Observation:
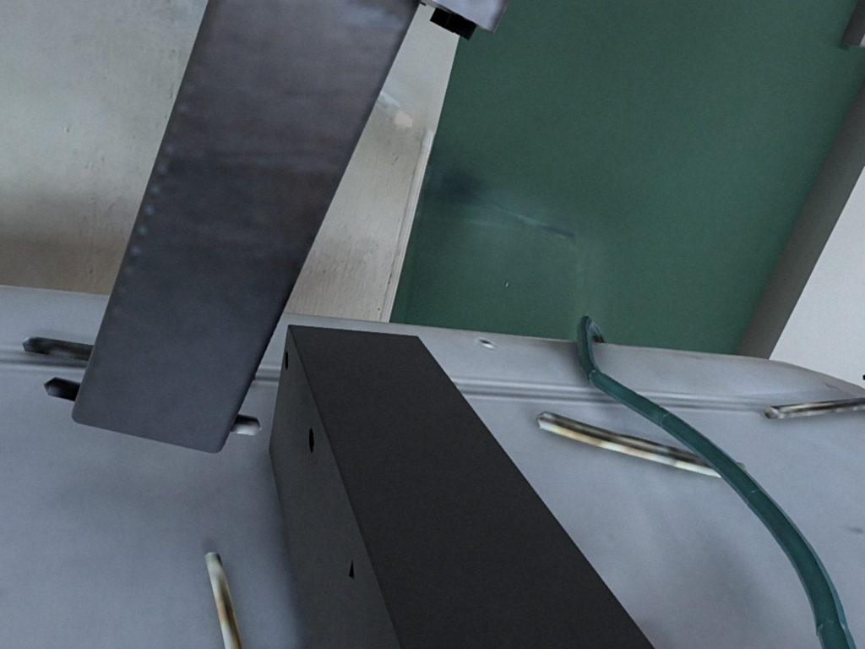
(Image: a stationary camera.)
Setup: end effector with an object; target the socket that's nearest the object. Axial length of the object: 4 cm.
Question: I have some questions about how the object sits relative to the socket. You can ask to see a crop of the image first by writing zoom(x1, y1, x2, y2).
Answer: zoom(200, 370, 330, 500)
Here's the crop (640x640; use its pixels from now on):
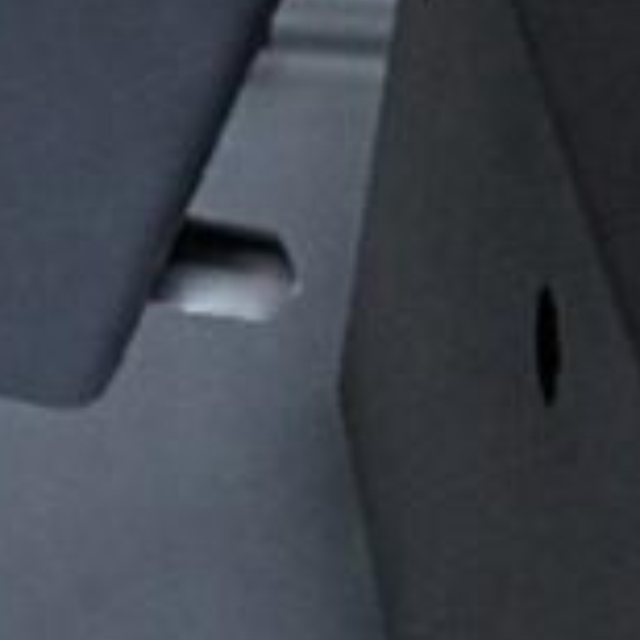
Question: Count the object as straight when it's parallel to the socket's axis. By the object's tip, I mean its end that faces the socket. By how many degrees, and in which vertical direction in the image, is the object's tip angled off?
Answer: 8.5° down
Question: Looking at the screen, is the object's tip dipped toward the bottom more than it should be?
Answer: Yes
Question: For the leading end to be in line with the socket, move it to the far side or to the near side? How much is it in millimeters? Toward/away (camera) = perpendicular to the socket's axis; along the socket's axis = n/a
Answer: Near side, 3.5 mm
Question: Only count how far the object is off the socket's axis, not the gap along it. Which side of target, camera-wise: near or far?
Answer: Far.
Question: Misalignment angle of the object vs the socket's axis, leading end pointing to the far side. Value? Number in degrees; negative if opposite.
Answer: +4.6
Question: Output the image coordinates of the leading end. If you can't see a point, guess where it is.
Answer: (307,283)
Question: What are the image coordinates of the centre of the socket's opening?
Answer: (547,345)
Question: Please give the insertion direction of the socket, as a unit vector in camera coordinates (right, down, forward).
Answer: [0.93, 0.09, 0.35]
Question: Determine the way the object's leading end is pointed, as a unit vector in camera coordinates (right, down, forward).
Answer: [0.89, 0.24, 0.40]
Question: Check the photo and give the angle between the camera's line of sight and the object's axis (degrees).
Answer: 77.4°
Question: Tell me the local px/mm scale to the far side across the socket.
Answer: 5.2
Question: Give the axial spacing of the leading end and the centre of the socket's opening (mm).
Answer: 9.2 mm
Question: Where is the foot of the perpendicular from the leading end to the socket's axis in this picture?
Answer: (316,337)
